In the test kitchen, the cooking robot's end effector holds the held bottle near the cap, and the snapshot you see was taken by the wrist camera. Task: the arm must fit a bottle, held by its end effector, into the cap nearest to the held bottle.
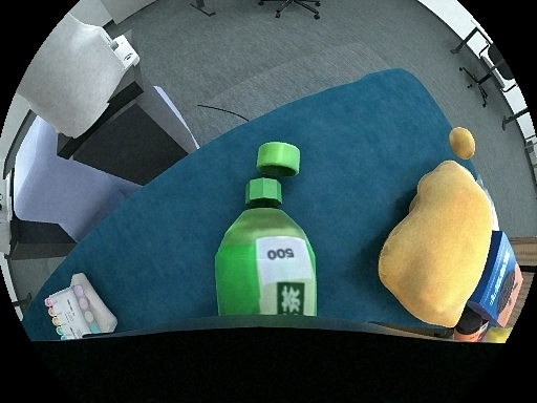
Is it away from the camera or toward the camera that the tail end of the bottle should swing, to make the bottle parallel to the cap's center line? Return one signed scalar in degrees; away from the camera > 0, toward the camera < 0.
10

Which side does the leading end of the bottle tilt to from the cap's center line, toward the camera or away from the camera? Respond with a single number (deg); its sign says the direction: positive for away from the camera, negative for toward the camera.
10

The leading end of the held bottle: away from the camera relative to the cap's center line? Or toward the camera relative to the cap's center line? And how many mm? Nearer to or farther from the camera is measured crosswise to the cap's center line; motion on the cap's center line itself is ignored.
Can't tell exactly from this view: somewhere between 2.0 mm toward and 10.0 mm away. A closer look or another angle would help.
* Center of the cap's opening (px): (277, 171)
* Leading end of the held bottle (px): (263, 184)
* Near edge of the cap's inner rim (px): (278, 165)
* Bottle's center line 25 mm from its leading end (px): (263, 218)
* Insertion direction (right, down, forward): [0.11, -0.98, 0.13]
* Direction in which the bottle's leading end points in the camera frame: [-0.02, -0.95, 0.30]
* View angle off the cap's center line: 73°
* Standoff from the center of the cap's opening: 10.1 mm
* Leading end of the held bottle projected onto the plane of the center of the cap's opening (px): (265, 171)
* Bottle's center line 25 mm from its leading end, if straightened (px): (259, 218)
